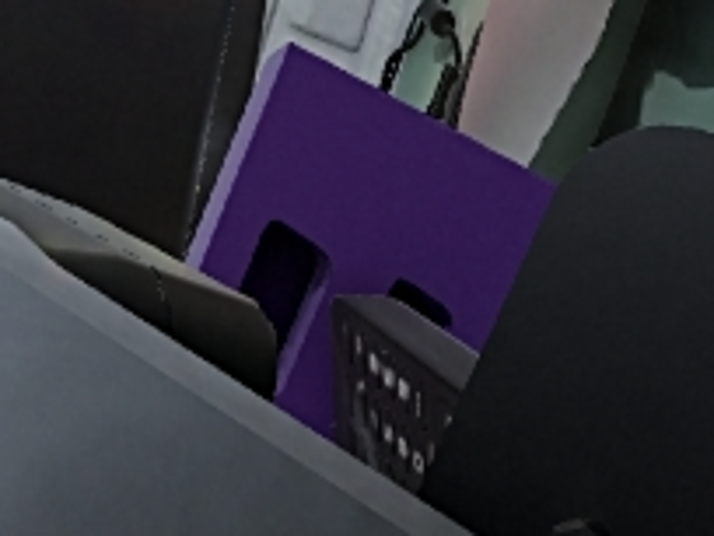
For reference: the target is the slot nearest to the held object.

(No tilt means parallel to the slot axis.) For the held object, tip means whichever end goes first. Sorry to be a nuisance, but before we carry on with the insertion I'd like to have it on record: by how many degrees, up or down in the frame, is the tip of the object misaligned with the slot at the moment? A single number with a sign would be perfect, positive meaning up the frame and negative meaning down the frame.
+8°

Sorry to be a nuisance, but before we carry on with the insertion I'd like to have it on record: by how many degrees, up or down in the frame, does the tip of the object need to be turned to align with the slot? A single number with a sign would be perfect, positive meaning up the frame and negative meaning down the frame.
-8°

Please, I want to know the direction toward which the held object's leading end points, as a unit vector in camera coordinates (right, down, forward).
[-0.40, -0.42, 0.82]

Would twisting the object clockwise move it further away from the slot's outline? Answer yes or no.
No

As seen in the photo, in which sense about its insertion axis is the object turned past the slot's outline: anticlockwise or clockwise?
anticlockwise

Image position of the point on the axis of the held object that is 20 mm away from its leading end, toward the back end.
(390, 395)

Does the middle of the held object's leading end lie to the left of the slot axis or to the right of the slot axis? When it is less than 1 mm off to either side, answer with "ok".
left

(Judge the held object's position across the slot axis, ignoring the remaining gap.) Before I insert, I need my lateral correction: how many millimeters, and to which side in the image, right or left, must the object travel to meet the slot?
10.4 mm, right

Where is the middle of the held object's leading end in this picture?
(362, 370)

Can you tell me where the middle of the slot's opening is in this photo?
(394, 369)

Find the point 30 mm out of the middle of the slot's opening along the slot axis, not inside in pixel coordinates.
(425, 391)
